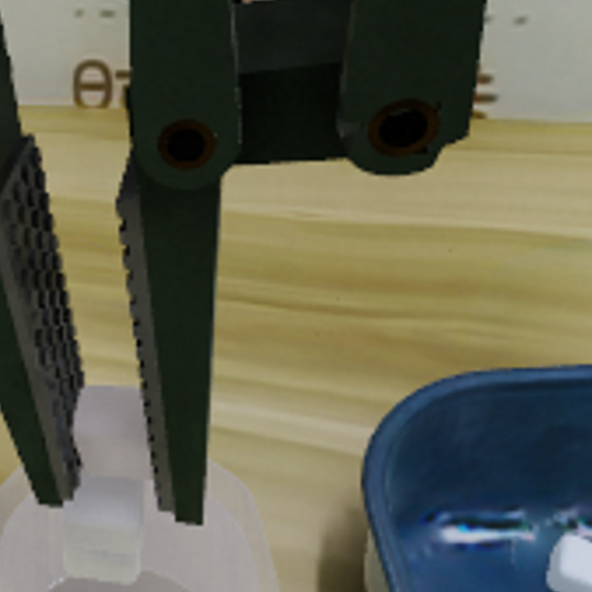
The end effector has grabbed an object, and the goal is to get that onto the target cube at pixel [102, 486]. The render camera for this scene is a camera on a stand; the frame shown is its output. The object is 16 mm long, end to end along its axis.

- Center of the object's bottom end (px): [126, 454]
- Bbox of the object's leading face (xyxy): [83, 425, 169, 486]
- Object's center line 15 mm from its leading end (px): [116, 412]
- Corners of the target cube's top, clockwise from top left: [70, 450], [142, 458], [139, 525], [60, 515]
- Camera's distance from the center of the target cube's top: 14.6 cm
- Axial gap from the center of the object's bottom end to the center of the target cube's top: 3.8 mm
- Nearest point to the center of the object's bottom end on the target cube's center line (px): [102, 475]
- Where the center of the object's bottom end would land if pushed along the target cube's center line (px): [126, 464]
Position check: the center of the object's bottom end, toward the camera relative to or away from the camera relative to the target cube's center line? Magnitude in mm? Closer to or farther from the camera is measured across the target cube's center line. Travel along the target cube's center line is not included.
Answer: Away, 5.0 mm
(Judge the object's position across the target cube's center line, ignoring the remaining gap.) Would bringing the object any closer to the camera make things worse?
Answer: No
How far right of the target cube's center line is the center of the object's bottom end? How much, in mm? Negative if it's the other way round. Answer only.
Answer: 4.9
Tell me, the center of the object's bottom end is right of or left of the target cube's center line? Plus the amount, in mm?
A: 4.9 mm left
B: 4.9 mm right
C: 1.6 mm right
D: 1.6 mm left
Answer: B
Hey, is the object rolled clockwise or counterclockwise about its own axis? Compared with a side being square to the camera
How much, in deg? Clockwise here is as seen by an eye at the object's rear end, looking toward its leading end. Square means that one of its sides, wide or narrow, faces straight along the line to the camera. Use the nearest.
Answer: Clockwise, 18°
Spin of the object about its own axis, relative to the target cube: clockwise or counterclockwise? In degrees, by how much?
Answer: Clockwise, 3°
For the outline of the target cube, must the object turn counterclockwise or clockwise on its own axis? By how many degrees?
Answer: Counterclockwise, 3°
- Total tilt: 7°
